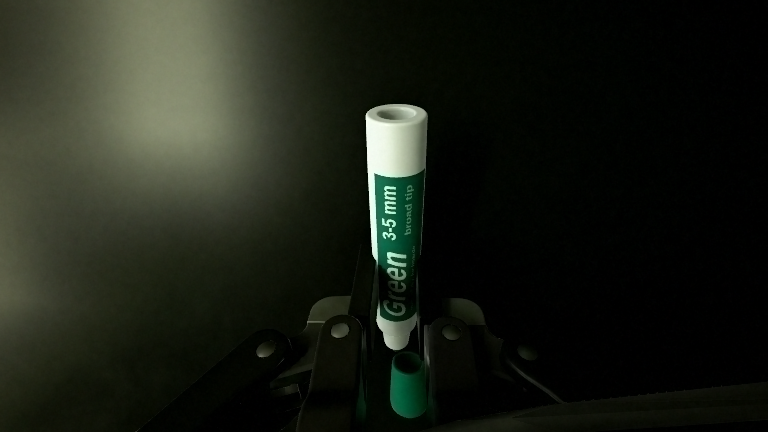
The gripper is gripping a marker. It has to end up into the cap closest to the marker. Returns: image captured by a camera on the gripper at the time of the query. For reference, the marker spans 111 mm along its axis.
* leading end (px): (396, 348)
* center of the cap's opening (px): (408, 362)
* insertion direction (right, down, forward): [0.01, 0.95, 0.30]
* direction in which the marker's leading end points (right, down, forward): [0.02, 0.82, 0.58]

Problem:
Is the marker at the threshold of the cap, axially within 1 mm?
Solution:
no
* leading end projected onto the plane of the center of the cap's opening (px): (396, 361)
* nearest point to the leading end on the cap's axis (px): (408, 349)
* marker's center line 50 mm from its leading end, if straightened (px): (396, 250)

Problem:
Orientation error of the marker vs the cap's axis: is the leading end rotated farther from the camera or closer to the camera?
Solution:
farther

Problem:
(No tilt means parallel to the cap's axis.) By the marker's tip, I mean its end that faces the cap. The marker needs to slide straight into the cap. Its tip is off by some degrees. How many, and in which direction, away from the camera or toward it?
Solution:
18 degrees, away from the camera.

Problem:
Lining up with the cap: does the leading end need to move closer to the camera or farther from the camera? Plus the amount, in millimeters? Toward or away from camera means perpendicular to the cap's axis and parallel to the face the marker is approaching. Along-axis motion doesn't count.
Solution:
closer, 0.1 mm

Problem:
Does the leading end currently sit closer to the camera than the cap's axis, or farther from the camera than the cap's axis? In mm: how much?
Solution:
farther, 0.1 mm

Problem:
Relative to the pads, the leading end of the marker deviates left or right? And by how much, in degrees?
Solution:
0°

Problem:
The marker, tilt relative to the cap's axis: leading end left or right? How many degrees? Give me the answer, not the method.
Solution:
0°

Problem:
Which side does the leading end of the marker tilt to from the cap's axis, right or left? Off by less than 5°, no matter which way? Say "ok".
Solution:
ok
